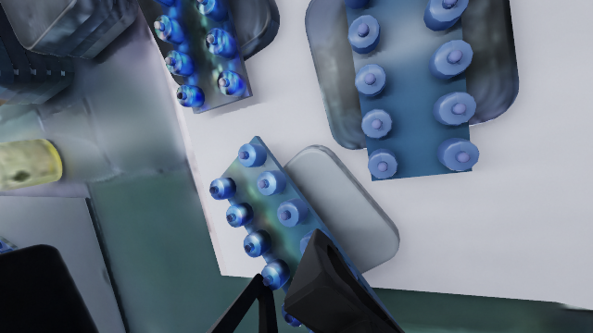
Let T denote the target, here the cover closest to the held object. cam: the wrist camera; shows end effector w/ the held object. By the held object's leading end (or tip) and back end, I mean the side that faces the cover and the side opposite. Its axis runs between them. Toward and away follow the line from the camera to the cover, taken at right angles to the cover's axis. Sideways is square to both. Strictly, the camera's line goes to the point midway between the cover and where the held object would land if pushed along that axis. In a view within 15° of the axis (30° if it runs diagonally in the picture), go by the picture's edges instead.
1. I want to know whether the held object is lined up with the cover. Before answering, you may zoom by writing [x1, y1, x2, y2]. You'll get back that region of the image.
[150, 33, 450, 333]
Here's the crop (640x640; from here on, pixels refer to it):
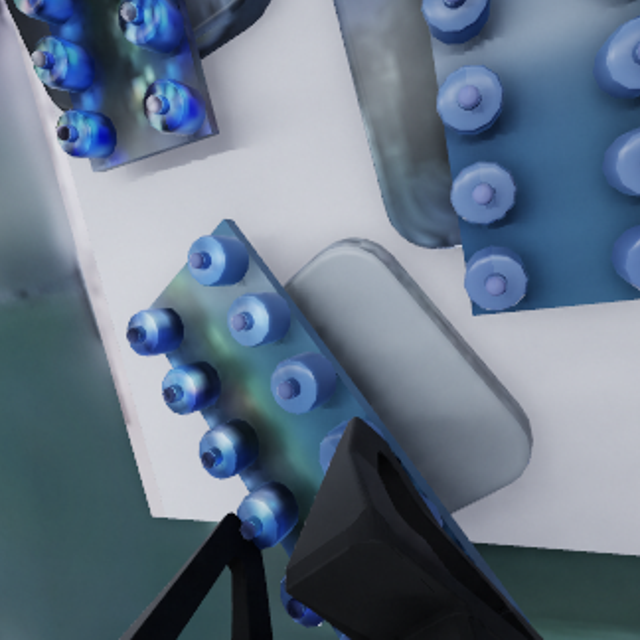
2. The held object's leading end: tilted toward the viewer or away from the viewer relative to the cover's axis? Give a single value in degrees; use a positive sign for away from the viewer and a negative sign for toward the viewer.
5
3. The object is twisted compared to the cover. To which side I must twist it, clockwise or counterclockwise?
Clockwise
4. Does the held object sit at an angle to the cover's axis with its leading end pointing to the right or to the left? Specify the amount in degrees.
13 deg right
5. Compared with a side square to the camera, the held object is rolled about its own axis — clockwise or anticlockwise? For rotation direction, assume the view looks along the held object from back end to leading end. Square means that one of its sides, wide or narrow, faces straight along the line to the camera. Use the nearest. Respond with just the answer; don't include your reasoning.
anticlockwise
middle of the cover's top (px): (340, 419)
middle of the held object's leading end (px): (303, 438)
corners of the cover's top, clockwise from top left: (175, 383), (351, 225), (554, 465), (331, 576)
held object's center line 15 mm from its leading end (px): (282, 452)
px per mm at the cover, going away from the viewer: 2.0
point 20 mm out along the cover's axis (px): (325, 444)
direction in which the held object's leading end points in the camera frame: [0.48, -0.04, 0.88]
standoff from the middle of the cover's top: 24.5 mm
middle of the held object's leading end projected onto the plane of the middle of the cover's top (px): (323, 407)
